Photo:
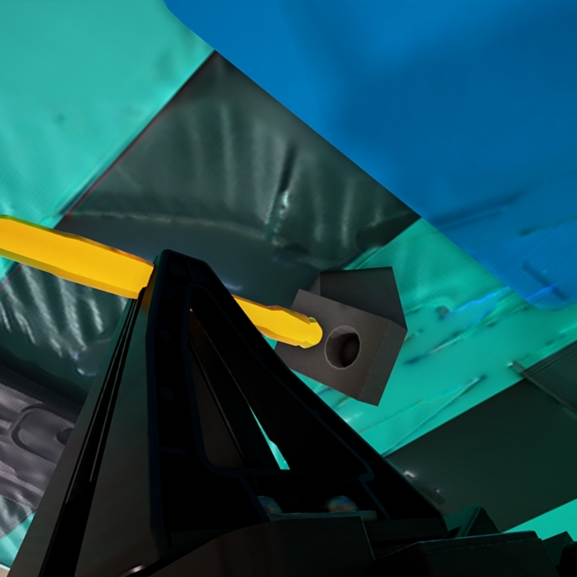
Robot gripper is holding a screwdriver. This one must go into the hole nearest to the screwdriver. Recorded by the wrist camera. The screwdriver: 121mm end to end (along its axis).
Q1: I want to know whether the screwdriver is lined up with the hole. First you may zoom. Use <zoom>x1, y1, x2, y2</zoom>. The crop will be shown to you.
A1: <zoom>230, 220, 420, 410</zoom>
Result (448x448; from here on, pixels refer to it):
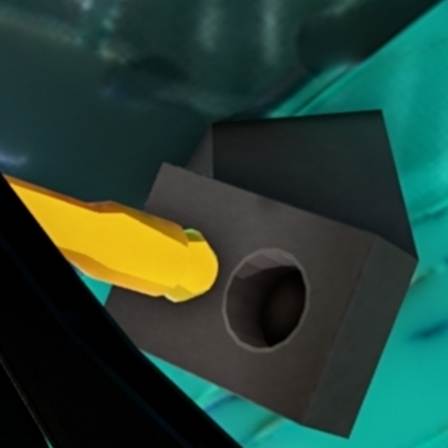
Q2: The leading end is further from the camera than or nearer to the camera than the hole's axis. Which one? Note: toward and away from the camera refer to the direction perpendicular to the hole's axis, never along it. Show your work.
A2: Leading end at (202, 271), hole at (265, 299)
Gap along the axis ≈ 9.6 mm
Pushed straight in, it lands at (238, 286)
Its miss has a component of 30.1 px further from the camera
Scale that way ≈ 6.48 px/mm
Offset = 30.1 / 6.48 = 4.6 mm
=> further
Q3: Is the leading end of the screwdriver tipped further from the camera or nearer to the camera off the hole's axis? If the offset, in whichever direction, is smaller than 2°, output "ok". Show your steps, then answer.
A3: If it were straight, the screwdriver would be seen about 33° from end-on
It's seen about 46° from end-on
Its tail end leans 46 - 33 = 13° further from the camera, so its leading end points nearer to the camera
=> nearer
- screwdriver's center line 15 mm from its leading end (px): (117, 244)
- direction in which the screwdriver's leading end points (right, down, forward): [0.72, 0.27, 0.64]
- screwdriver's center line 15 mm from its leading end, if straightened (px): (140, 244)
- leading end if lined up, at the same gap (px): (230, 284)
